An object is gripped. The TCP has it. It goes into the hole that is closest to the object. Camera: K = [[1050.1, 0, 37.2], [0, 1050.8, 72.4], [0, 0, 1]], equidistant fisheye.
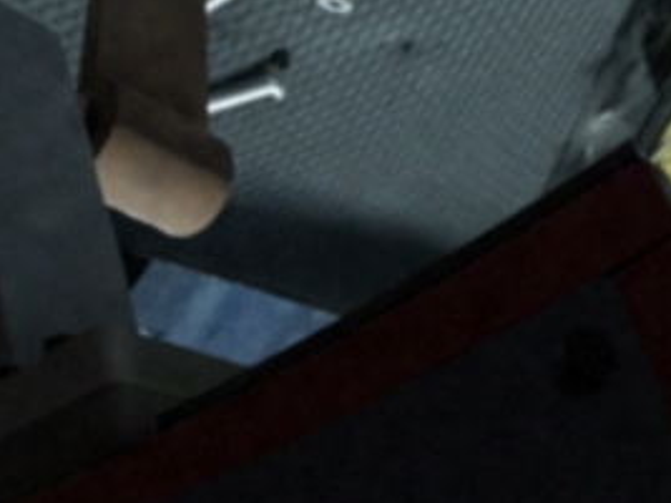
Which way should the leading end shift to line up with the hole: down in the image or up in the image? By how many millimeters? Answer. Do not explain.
Down, 0.9 mm
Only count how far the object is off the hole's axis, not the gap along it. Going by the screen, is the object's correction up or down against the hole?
The correction is down on the screen.
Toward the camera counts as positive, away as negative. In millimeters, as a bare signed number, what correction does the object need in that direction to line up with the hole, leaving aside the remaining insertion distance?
1.8
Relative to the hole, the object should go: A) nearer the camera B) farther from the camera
A
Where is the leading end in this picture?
(75, 118)
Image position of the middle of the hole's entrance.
(80, 127)
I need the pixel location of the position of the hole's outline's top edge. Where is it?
(95, 99)
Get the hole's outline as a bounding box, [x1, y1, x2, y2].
[61, 99, 100, 155]
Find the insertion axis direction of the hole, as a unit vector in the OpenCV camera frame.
[0.79, 0.42, 0.45]
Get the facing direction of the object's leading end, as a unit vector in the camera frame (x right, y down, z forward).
[0.73, 0.45, 0.51]
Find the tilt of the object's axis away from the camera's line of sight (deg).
57°
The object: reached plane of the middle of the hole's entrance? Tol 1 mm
Yes
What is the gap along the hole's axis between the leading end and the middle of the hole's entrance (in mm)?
0.6 mm
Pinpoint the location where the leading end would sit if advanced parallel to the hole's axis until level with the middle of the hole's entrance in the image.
(78, 120)
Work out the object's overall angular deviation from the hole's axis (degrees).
5°
